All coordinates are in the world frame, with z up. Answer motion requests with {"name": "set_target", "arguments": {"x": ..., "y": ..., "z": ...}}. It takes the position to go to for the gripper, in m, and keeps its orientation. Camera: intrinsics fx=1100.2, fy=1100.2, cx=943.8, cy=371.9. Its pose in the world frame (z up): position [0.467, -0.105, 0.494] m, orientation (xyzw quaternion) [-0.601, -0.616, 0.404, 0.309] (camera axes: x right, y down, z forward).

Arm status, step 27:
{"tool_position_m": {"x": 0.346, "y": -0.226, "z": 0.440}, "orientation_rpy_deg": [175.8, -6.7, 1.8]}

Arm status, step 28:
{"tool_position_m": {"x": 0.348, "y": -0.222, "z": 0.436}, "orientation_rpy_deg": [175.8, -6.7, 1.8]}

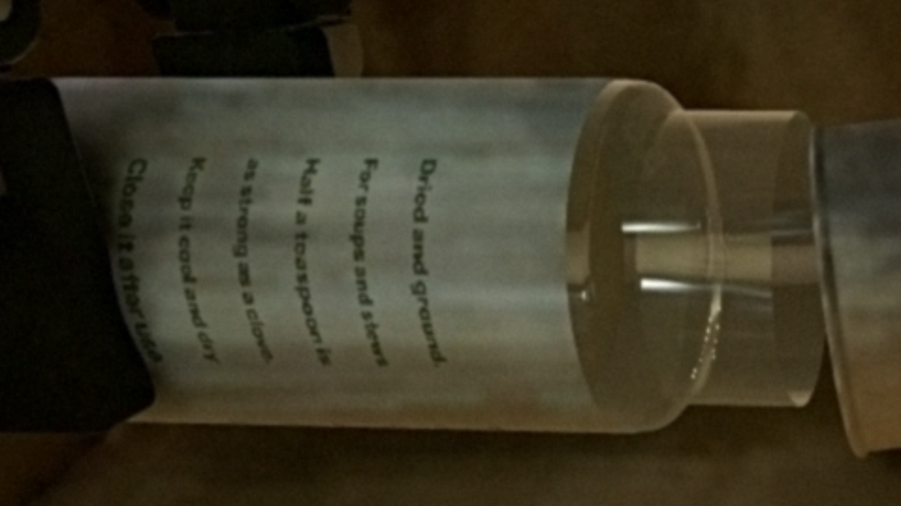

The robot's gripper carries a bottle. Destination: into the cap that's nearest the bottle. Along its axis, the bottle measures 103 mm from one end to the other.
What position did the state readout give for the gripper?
{"x": 0.348, "y": -0.222, "z": 0.436}
